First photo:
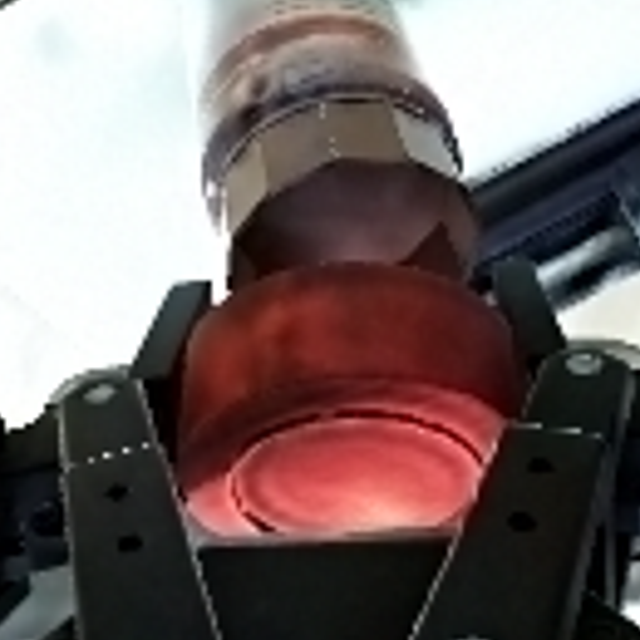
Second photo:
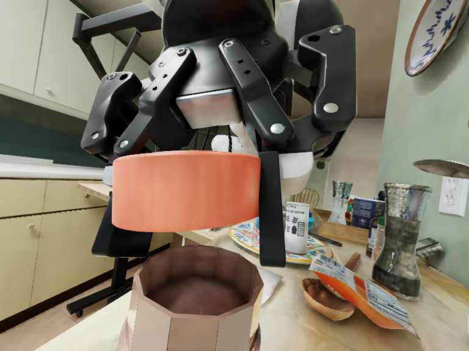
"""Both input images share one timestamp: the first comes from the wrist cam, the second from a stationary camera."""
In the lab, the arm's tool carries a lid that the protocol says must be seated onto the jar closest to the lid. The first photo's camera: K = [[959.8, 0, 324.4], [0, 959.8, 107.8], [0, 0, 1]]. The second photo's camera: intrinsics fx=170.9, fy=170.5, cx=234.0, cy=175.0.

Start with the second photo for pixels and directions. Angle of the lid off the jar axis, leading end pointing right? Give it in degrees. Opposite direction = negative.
10

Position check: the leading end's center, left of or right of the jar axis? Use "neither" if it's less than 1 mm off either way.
Left

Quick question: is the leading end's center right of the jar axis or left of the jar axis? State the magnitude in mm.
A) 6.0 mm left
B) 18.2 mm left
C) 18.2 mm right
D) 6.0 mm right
A

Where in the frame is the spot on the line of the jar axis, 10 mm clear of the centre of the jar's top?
(206, 245)

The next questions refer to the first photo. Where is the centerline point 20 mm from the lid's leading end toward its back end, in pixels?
(354, 485)

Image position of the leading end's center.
(351, 372)

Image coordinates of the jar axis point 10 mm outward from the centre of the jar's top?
(367, 298)

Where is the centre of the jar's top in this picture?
(355, 258)

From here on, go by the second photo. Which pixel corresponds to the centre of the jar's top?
(202, 269)

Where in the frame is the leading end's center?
(196, 210)

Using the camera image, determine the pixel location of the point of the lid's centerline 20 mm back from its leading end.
(194, 160)

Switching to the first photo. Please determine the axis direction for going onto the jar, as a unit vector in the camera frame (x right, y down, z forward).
[-0.17, -0.57, 0.80]

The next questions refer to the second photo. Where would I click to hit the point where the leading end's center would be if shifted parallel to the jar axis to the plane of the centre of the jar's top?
(187, 268)

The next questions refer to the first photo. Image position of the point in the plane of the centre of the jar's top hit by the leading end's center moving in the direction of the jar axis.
(326, 271)

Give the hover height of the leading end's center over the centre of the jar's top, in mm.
23.6 mm

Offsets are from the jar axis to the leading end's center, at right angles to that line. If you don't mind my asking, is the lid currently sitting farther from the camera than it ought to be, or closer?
farther

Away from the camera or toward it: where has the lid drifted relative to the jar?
Away from it

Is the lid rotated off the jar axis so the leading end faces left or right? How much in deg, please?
Right, 10°

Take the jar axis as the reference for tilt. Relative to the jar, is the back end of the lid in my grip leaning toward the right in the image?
No

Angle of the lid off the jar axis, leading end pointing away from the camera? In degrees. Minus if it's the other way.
-1
